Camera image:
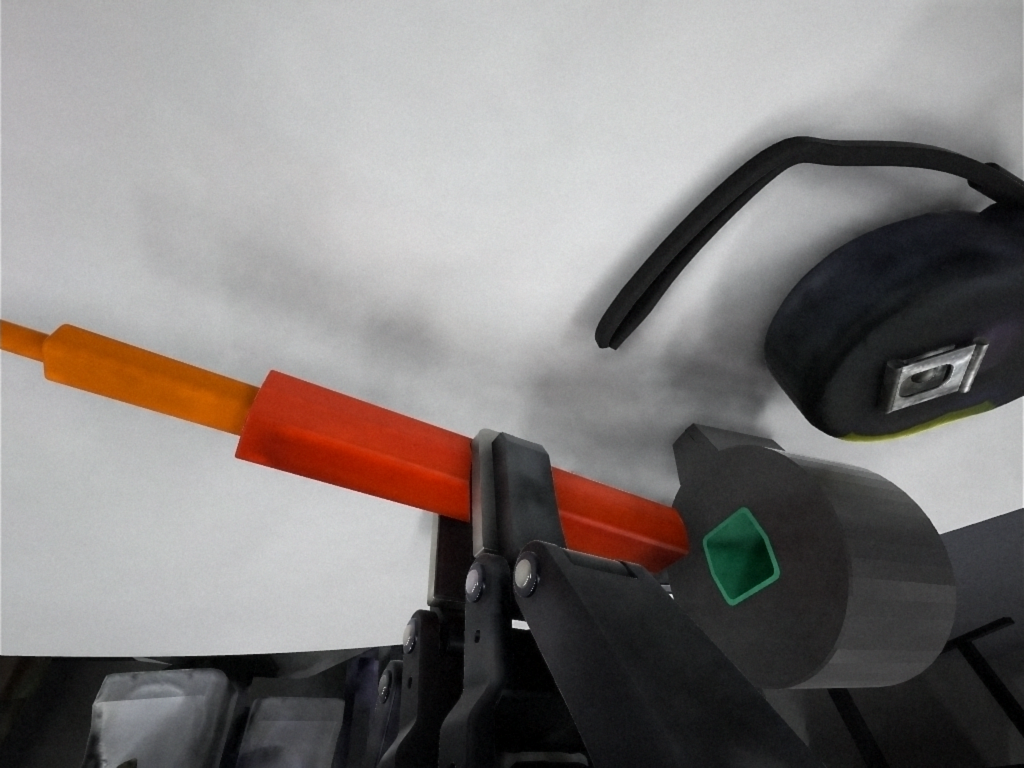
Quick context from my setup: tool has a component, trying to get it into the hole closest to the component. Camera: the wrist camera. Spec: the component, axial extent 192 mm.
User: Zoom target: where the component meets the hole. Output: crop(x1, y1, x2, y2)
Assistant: crop(520, 370, 850, 700)
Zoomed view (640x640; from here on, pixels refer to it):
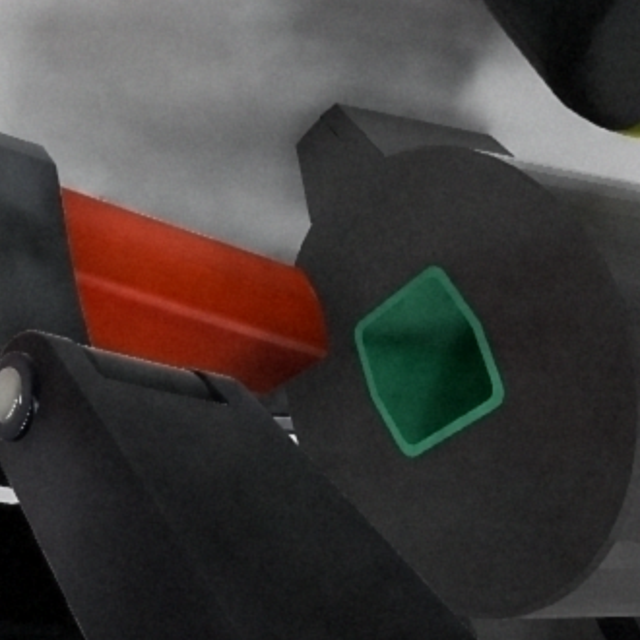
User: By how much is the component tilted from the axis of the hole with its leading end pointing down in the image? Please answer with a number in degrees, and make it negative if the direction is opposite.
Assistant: +8
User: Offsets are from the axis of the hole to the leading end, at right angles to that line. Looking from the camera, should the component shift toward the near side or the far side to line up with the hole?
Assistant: Near side
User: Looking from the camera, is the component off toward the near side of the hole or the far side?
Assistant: Far side
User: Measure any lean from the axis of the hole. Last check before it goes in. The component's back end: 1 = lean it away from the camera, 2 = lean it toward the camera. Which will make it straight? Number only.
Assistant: 1
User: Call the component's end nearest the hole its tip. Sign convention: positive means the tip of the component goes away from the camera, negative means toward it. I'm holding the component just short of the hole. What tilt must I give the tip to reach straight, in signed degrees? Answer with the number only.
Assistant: -6
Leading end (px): (281, 331)
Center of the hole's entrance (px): (421, 360)
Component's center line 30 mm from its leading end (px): (146, 289)
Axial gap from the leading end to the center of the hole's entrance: 18.0 mm
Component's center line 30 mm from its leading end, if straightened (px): (133, 315)
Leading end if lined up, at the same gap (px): (336, 352)
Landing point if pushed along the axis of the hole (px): (362, 339)
